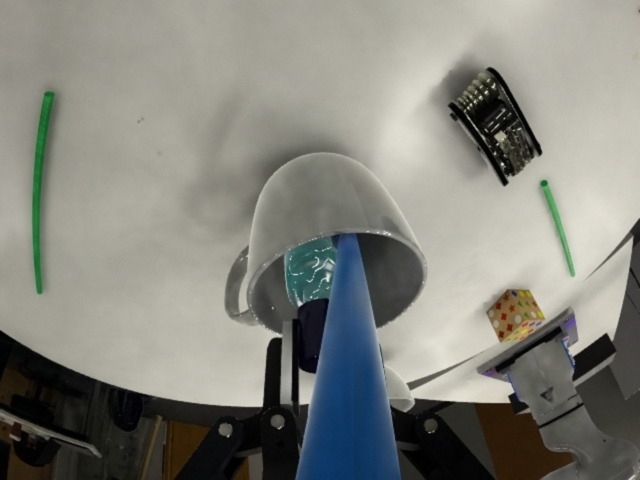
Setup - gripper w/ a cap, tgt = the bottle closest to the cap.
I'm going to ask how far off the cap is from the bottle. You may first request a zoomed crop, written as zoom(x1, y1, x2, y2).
zoom(250, 240, 360, 350)
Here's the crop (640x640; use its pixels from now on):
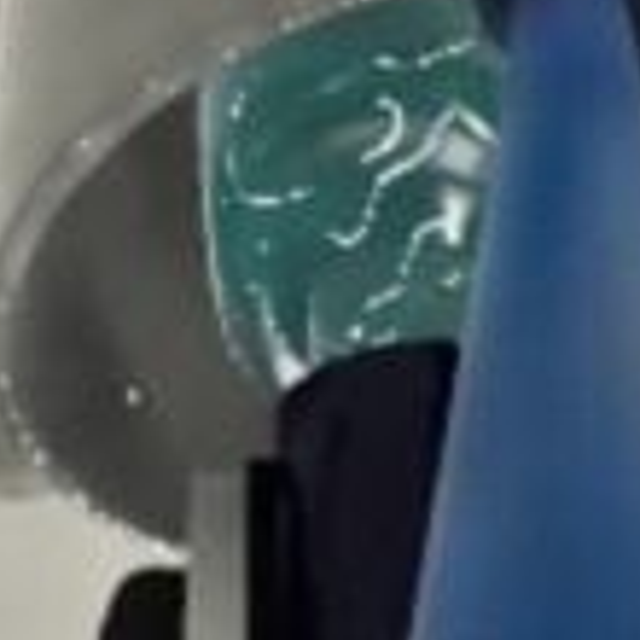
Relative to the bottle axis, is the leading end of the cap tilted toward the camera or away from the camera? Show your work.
Leading end at (415, 414)
10 mm back along its center line: (427, 528)
If it were straight, that would be at (431, 523)
The difference has a component of 4.3 px away from the camera
At about 6.63 px/mm, that's 4.3 / 6.63 = 0.6 mm
Its rear end leans asin(0.6 / 10) = 3° that way, so its leading end points toward the camera
Answer: Toward
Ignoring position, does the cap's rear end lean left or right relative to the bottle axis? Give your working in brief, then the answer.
Leading end at (415, 414)
10 mm back along its center line: (427, 528)
If it were straight, that would be at (431, 523)
The difference has a component of 5.5 px left
At about 13.44 px/mm, that's 5.5 / 13.44 = 0.4 mm
Its rear end leans asin(0.4 / 10) = 2° that way, so its leading end points right
Answer: Left
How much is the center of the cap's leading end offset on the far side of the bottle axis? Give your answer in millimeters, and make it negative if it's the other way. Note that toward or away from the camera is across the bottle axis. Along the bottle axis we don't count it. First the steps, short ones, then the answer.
Leading end at (415, 414), bottle at (396, 302)
Gap along the axis ≈ 12.6 mm
Pushed straight on, it lands at (396, 287)
Its miss has a component of 14.2 px toward the camera
Scale that way ≈ 7.35 px/mm
Offset = 14.2 / 7.35 = 1.9 mm
Answer: -1.9
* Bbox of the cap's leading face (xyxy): [270, 336, 557, 481]
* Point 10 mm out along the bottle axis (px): (411, 400)
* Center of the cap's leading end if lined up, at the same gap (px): (415, 427)
